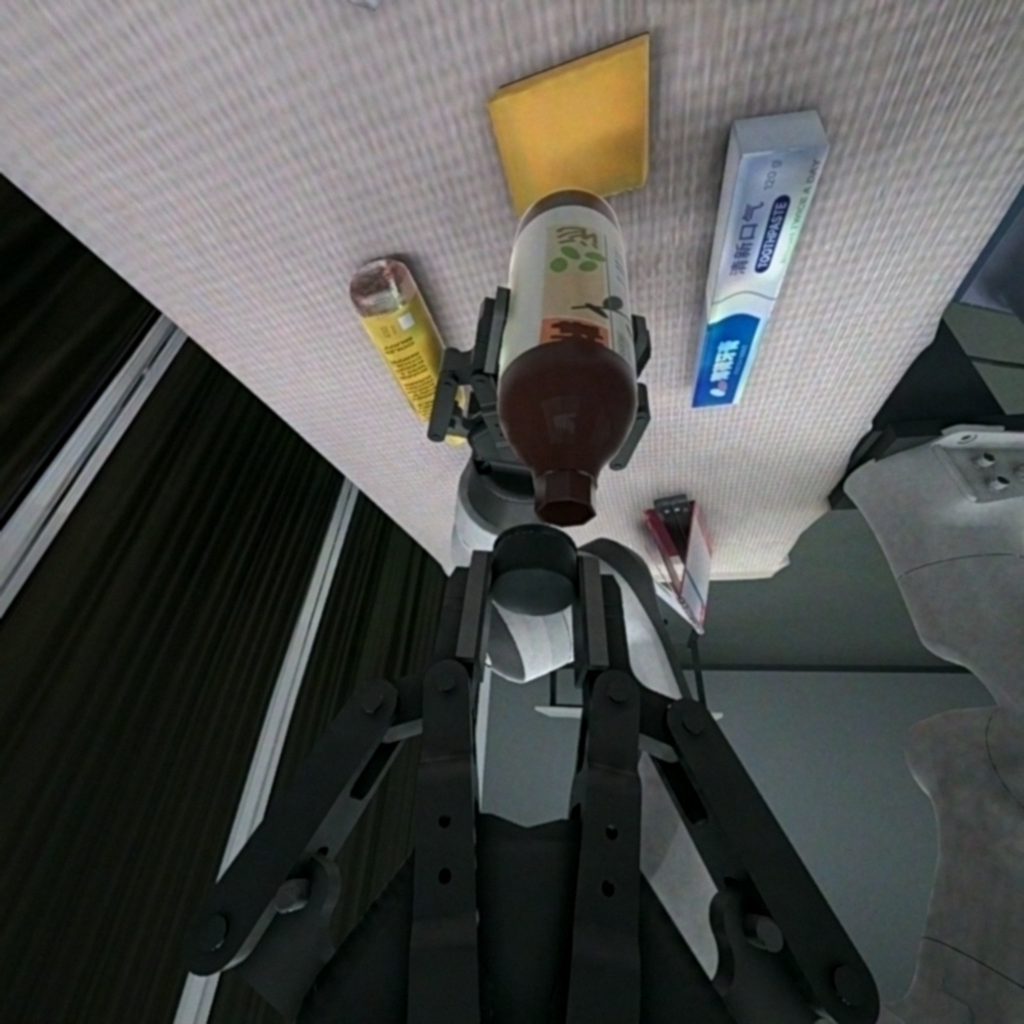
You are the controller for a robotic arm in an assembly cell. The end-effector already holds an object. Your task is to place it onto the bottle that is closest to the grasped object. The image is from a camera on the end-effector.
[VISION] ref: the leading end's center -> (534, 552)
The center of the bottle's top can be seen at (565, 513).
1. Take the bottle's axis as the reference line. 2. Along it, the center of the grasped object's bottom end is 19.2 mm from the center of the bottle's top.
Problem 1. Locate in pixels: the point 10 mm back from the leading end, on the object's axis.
(533, 575)

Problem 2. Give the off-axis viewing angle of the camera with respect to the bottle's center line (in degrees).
61 degrees

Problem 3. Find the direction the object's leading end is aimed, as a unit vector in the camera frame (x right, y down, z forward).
[0.07, -0.72, 0.69]

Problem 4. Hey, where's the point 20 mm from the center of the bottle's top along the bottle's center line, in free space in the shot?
(565, 562)

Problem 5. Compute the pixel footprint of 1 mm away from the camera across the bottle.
1.3

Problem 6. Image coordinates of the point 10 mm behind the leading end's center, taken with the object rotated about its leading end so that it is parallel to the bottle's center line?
(533, 579)

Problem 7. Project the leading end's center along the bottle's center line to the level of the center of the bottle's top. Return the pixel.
(536, 504)

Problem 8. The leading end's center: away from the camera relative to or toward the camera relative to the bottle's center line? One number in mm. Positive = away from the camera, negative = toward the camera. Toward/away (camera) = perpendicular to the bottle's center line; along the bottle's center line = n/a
-6.6

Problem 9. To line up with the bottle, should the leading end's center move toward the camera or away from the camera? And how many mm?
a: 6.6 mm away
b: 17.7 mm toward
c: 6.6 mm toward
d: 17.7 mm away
a

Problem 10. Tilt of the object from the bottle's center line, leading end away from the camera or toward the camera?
away

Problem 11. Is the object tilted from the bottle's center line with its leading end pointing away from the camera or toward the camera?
away
